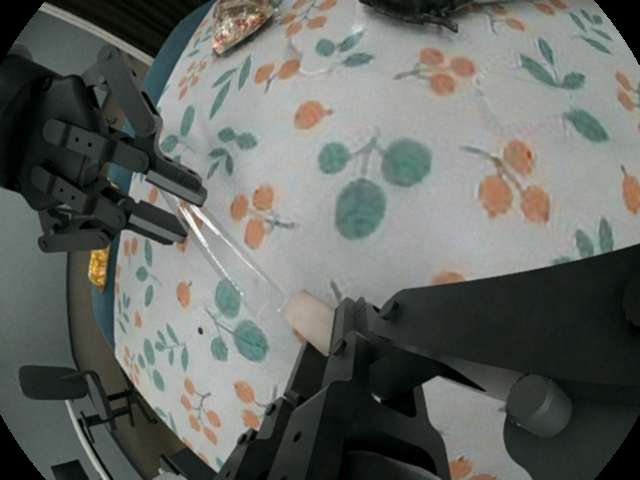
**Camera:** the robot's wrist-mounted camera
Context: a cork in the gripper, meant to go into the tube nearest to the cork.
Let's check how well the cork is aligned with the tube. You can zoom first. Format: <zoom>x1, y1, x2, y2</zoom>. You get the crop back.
<zoom>220, 260, 330, 370</zoom>
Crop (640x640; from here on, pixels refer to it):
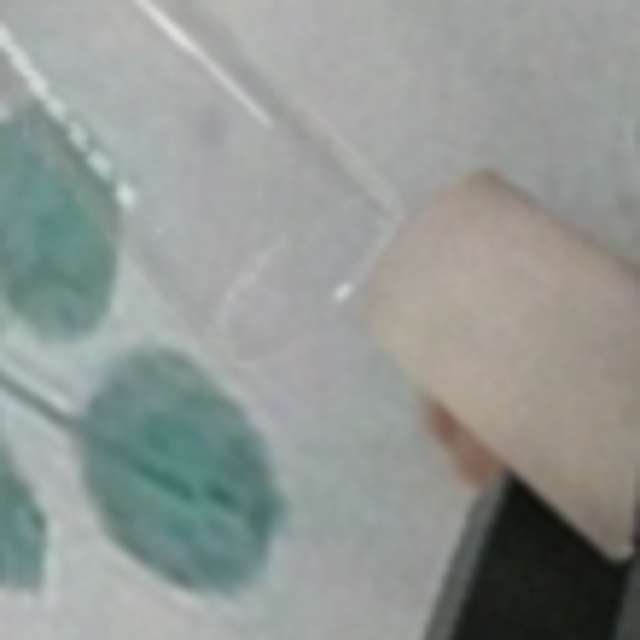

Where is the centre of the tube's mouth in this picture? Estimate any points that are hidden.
(309, 281)

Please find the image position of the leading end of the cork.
(425, 247)

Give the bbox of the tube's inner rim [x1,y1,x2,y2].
[225, 202, 391, 358]

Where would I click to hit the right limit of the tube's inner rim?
(388, 206)

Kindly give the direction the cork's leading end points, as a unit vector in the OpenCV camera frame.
[-0.77, -0.53, 0.36]

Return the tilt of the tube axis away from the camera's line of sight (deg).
70

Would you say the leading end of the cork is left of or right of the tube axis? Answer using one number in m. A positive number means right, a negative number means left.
0.0084

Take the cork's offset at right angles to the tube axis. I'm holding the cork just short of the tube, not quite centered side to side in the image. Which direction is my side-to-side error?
Rightward.

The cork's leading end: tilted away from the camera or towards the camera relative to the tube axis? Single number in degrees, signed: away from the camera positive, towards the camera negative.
0
